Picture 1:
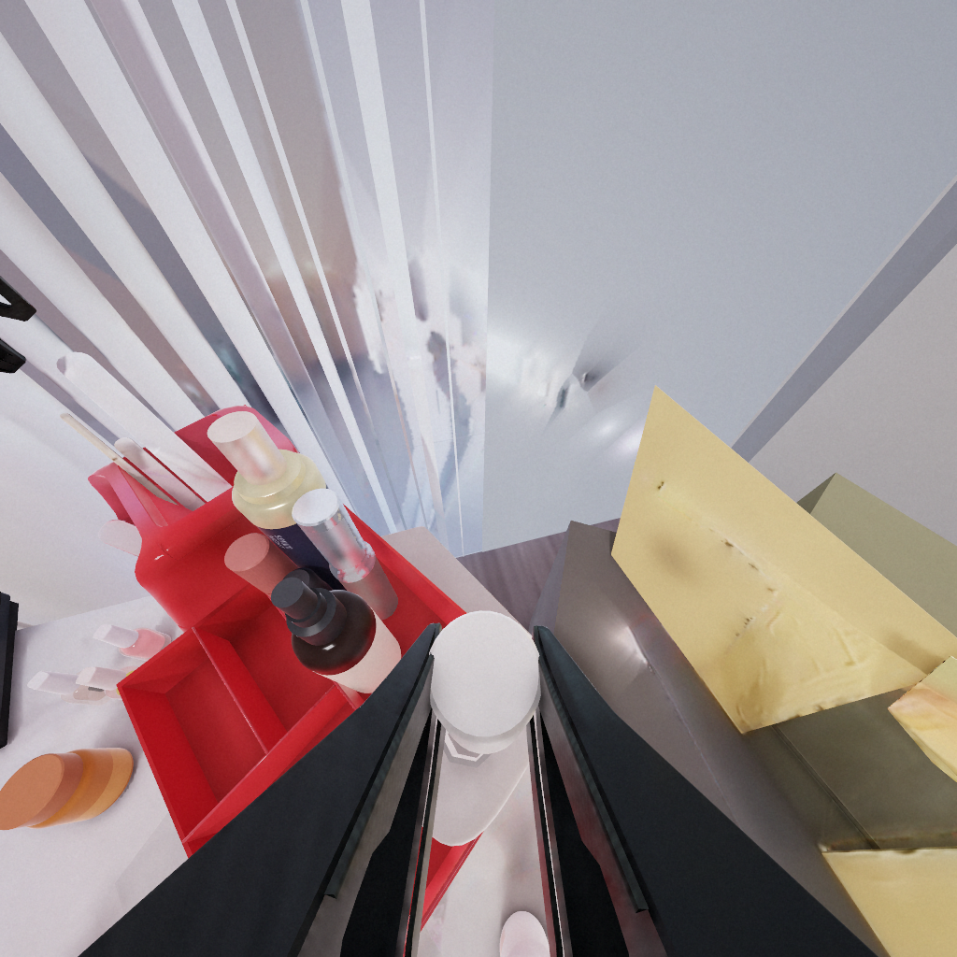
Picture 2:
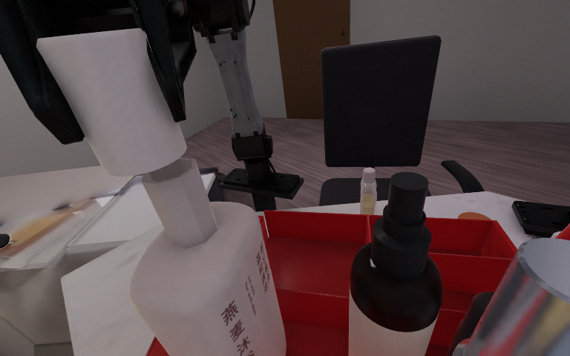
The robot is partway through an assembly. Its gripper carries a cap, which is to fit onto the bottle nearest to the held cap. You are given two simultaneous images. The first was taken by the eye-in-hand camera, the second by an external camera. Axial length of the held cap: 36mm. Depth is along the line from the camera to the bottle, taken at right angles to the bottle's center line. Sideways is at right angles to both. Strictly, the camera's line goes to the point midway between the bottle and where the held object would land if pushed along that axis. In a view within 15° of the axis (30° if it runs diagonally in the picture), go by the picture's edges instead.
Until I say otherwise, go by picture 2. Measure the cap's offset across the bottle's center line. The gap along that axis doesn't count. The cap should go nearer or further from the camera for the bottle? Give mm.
Further, 6 mm.

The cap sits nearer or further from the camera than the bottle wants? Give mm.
Nearer, 6 mm.

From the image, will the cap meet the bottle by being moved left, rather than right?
No

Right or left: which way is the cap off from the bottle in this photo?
It's off to the left.

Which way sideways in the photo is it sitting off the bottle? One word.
left

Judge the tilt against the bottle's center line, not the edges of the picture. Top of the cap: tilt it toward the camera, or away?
Away
